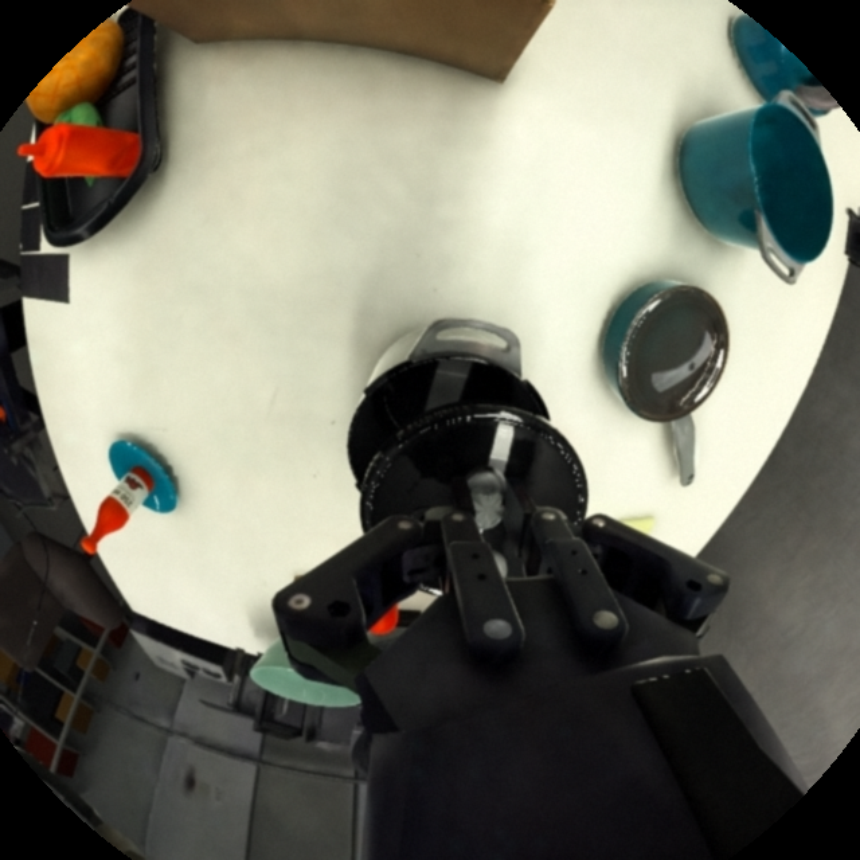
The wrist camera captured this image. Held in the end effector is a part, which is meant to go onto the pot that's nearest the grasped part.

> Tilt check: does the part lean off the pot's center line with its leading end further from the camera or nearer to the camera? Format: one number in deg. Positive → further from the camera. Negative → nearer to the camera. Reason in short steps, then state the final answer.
Leading end at [475, 508]
10 mm back along its center line: [476, 518]
If it were straight, that would be at [477, 521]
The difference has a component of 2.3 px nearer to the camera
At about 1.32 px/mm, that's 2.3 / 1.32 = 1.7 mm
Its tail end leans asin(1.7 / 10) = 10° that way, so its leading end points further from the camera
Final answer: +10

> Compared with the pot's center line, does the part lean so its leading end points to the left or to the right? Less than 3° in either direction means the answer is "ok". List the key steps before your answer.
Leading end at [475, 508]
10 mm back along its center line: [476, 518]
If it were straight, that would be at [477, 521]
The difference has a component of 0.2 px to the left
At about 1.91 px/mm, that's 0.2 / 1.91 = 0.1 mm
Its tail end leans asin(0.1 / 10) = 1° that way, so its leading end points to the right
Final answer: ok

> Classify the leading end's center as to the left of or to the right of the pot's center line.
Right

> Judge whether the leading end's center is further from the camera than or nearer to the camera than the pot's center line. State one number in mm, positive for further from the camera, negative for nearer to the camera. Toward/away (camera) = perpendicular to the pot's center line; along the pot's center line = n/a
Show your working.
Leading end at [475, 508], pot at [449, 454]
Gap along the axis ≈ 20.4 mm
Pushed straight on, it lands at [470, 484]
Its miss has a component of 33.1 px further from the camera
Scale that way ≈ 1.39 px/mm
Offset = 33.1 / 1.39 = 23.8 mm
Final answer: +23.8
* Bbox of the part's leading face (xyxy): [362, 399, 582, 587]
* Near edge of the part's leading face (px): [459, 400]
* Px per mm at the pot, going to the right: 1.8
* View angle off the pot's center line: 35°
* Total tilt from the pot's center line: 10°
